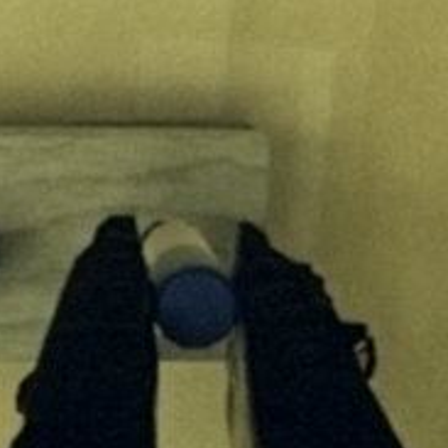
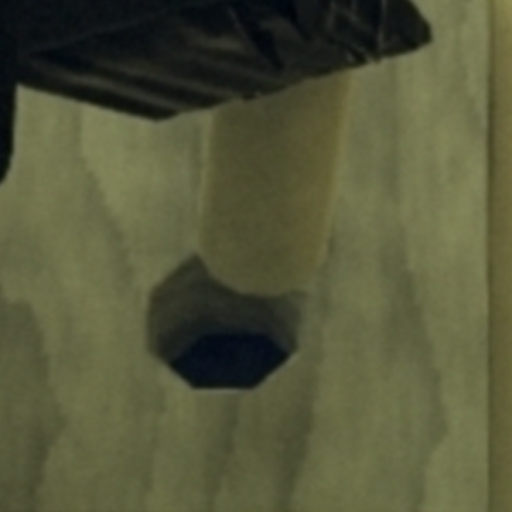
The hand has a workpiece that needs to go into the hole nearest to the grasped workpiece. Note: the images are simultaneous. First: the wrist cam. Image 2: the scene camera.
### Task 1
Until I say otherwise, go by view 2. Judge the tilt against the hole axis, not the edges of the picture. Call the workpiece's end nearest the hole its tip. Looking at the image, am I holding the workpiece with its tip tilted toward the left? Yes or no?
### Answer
Yes
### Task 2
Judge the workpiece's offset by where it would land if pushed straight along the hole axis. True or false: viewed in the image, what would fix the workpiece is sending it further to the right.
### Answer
False
